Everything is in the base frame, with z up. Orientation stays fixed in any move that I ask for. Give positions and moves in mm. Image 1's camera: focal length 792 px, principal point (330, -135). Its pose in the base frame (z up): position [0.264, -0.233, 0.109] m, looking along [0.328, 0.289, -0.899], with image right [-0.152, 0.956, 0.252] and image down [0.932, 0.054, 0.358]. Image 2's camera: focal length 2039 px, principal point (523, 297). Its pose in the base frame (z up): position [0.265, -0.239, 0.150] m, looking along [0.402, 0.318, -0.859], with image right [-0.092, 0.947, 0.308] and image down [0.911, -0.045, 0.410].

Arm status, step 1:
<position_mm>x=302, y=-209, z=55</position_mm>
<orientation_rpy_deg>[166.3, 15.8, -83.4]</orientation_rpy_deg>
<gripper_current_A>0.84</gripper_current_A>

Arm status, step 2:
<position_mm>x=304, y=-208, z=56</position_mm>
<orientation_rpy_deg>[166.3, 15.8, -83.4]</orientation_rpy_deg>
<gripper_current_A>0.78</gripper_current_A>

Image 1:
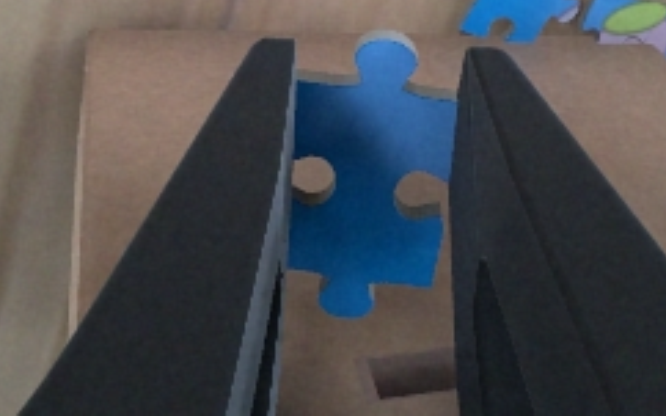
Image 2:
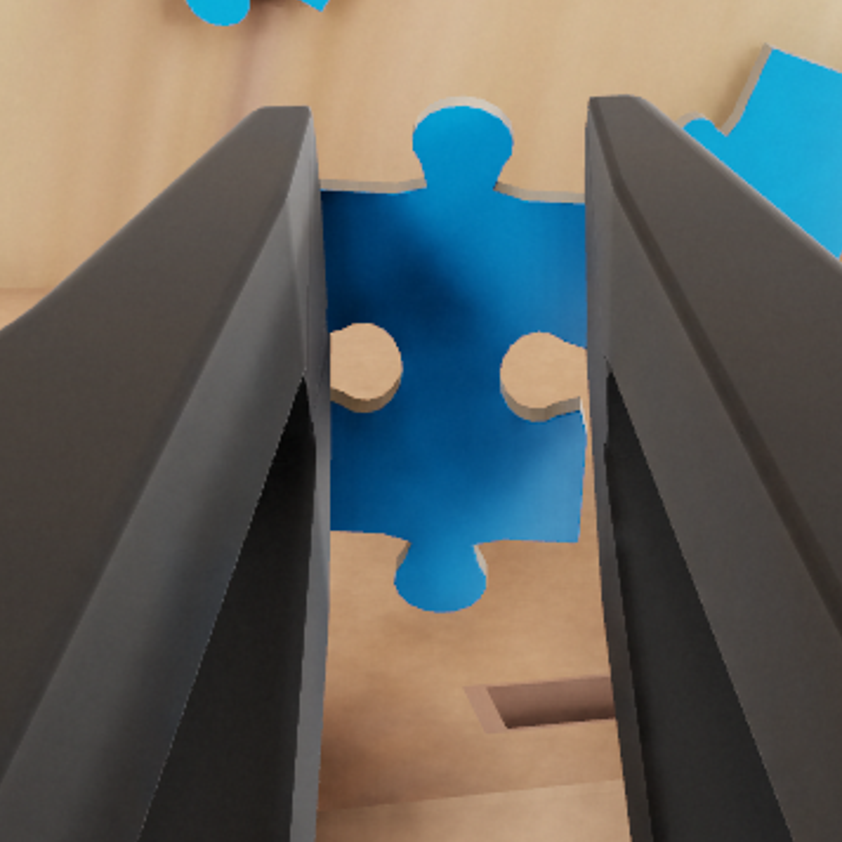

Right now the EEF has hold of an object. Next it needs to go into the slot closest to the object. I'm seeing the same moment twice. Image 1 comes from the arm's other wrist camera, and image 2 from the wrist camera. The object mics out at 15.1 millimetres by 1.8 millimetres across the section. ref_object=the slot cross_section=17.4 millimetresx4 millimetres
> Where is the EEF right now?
x=304, y=-208, z=56
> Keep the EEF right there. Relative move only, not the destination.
x=0, y=0, z=0
